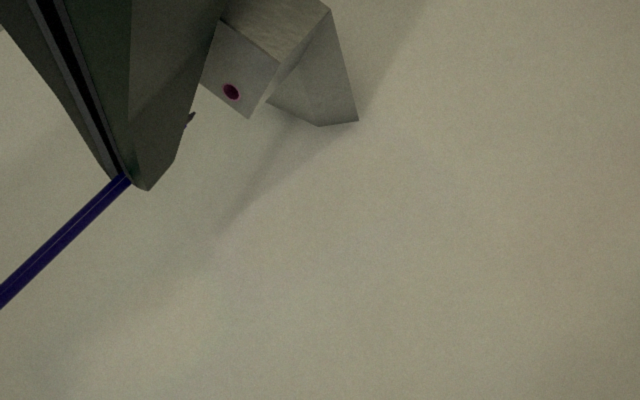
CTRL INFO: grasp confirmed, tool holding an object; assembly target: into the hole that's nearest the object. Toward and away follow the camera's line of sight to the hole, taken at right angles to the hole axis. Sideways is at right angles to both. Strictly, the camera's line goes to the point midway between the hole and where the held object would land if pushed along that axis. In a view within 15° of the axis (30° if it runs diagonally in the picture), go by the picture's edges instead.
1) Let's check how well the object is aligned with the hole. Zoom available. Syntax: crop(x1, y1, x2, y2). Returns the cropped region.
crop(170, 40, 270, 140)
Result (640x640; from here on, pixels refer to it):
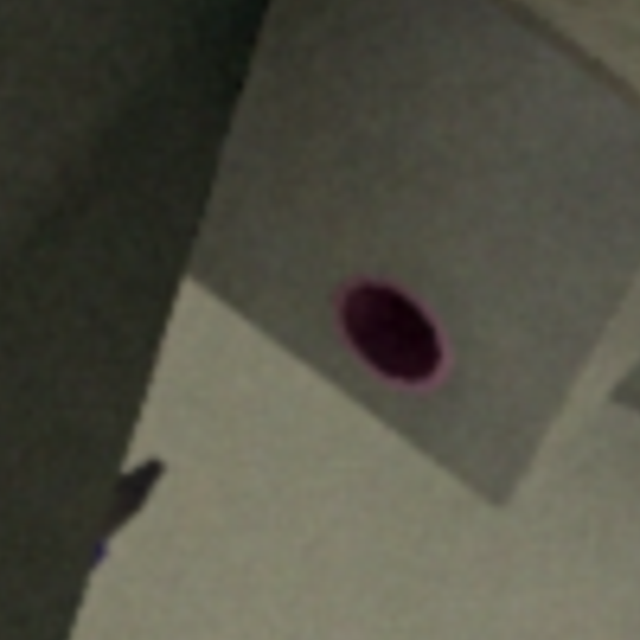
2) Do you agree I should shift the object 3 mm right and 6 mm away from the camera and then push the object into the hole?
No. That move goes the wrong way. Move the object 3 mm right and 6 mm towards the camera. Then slide it straight in.
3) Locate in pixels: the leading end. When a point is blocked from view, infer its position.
(158, 464)
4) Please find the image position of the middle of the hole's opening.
(391, 333)
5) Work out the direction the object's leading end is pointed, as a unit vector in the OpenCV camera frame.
[0.49, -0.63, 0.60]
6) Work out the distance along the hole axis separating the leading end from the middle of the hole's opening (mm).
10
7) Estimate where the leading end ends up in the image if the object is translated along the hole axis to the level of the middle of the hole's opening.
(279, 340)
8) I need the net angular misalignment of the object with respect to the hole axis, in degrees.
2
